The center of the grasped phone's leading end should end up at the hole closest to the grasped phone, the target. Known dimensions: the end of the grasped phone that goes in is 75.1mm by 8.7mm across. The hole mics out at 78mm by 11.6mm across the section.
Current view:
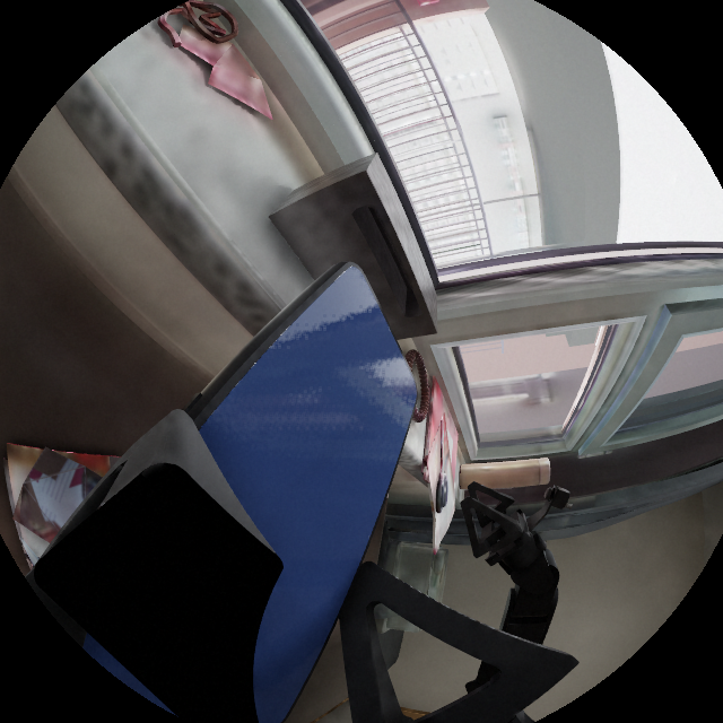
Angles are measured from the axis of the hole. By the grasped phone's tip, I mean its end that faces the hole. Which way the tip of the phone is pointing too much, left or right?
It points too much to the right.
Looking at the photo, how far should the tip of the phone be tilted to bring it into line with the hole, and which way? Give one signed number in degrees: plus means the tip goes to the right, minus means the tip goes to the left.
-11.5°
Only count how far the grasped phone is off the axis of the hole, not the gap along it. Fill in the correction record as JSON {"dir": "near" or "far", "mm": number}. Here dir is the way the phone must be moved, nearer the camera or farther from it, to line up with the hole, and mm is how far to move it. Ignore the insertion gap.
{"dir": "near", "mm": 3.5}
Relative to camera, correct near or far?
Near
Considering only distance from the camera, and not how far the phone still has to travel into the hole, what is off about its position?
It is too far from the camera
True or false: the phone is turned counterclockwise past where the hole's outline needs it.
True
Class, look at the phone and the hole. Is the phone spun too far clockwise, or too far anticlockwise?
anticlockwise
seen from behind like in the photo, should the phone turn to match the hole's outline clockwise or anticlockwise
clockwise
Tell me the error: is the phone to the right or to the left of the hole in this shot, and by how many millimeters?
To the right, 1.2 millimeters
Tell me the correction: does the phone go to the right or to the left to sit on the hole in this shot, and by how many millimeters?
To the left, 1.2 millimeters
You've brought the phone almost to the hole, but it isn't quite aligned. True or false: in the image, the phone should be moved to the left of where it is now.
True
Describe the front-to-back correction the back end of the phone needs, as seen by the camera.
Leaning away from the camera
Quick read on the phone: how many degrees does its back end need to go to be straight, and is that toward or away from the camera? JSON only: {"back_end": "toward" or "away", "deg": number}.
{"back_end": "away", "deg": 13.2}
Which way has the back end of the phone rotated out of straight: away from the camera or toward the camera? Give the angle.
Toward the camera, 13.2°
